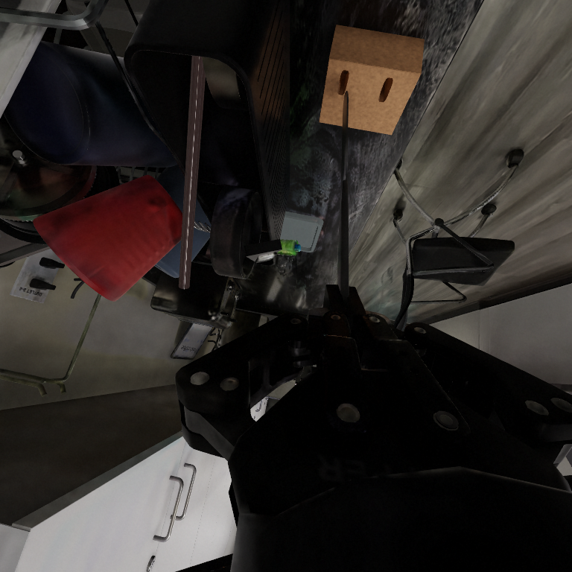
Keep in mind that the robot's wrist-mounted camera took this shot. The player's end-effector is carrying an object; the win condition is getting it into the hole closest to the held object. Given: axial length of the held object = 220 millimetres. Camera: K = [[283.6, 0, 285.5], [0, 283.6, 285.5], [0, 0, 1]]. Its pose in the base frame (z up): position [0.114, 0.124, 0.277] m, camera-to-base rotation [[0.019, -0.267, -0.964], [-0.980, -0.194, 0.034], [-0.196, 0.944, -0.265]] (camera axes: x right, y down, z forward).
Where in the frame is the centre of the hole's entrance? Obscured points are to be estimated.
x=343, y=83
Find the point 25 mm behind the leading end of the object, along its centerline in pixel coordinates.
x=345, y=113
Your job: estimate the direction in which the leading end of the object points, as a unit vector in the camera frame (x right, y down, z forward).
[0.10, -0.90, 0.43]
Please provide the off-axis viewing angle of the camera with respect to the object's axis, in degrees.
31
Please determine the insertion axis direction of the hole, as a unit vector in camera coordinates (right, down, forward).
[0.20, -0.94, 0.27]
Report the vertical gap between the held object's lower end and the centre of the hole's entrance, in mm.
11.0
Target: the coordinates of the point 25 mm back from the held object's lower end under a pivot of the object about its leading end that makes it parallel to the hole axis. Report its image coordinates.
x=341, y=117
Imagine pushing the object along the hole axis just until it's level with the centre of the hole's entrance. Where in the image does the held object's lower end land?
x=347, y=85
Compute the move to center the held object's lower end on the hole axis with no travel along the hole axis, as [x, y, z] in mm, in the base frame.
[1.0, 4.0, 0.0]
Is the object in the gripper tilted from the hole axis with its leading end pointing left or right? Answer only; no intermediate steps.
left
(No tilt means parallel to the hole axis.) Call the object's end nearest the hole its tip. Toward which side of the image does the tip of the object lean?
Left
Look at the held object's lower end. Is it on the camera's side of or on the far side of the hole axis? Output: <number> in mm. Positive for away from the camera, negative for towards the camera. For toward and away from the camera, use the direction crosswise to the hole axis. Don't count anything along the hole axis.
1.1
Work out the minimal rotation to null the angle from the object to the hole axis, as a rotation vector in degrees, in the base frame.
[-5, -10, 0]
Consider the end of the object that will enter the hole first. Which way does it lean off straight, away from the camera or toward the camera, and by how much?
Away from the camera, 10°
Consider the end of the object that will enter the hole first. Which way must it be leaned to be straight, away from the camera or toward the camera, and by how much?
Toward the camera, 10°
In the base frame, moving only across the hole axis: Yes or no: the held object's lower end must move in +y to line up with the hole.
yes
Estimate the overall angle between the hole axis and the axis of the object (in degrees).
11
